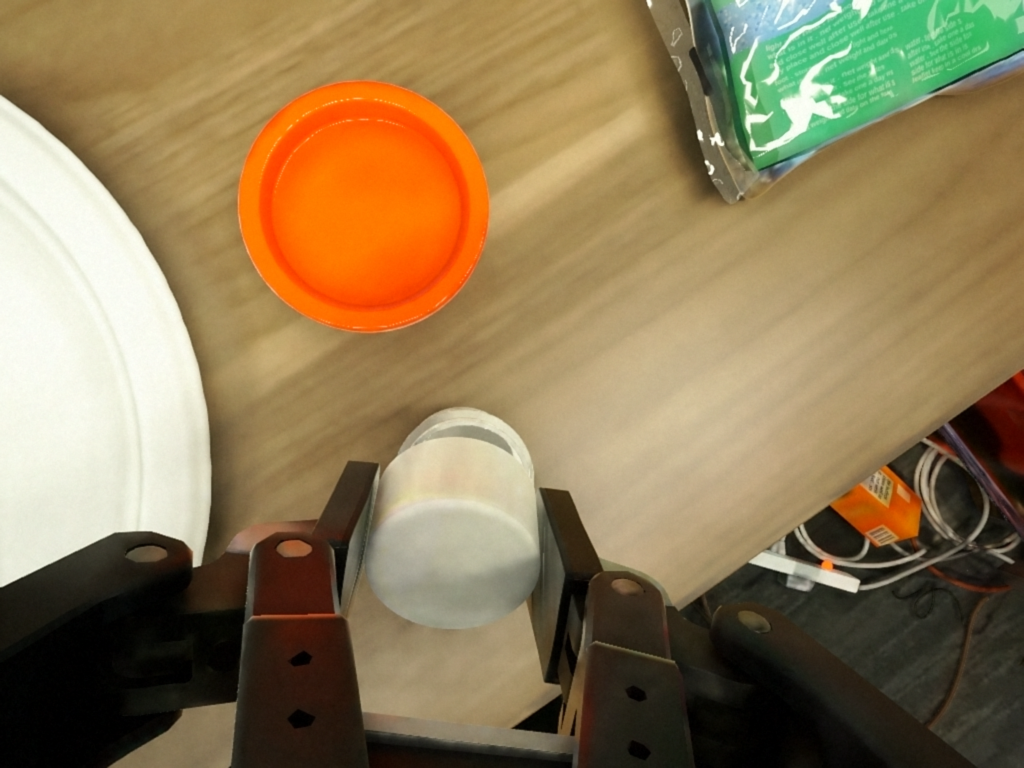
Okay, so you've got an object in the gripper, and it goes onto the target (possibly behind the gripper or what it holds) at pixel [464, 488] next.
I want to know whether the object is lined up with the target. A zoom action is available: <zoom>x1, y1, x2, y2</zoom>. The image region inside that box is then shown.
<zoom>240, 360, 550, 670</zoom>
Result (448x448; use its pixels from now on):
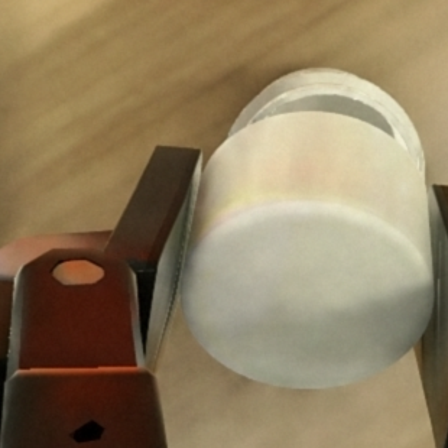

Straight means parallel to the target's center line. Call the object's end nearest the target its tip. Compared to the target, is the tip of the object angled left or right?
Right.

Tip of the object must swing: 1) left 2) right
1

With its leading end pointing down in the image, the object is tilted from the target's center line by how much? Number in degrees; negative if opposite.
-30.6

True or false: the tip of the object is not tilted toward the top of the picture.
False

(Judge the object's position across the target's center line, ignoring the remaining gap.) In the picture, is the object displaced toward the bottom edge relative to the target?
Yes

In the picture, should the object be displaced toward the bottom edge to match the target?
No

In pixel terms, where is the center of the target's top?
[324, 185]

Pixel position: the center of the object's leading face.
[312, 204]

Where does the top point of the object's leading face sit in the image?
[310, 109]

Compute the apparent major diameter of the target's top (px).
199 px

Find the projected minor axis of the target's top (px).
193 px

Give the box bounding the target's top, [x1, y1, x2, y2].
[227, 87, 421, 282]

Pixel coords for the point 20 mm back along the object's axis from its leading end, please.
[306, 308]

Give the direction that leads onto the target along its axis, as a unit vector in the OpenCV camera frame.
[-0.08, 0.00, 1.00]

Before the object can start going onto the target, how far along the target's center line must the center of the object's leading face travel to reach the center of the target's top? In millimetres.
Can't tell exactly from nearly end-on: roughly 0 to 11 mm. A look from the side would help.

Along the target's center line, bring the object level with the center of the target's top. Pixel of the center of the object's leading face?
[312, 195]

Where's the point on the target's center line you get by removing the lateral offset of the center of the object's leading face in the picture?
[325, 194]
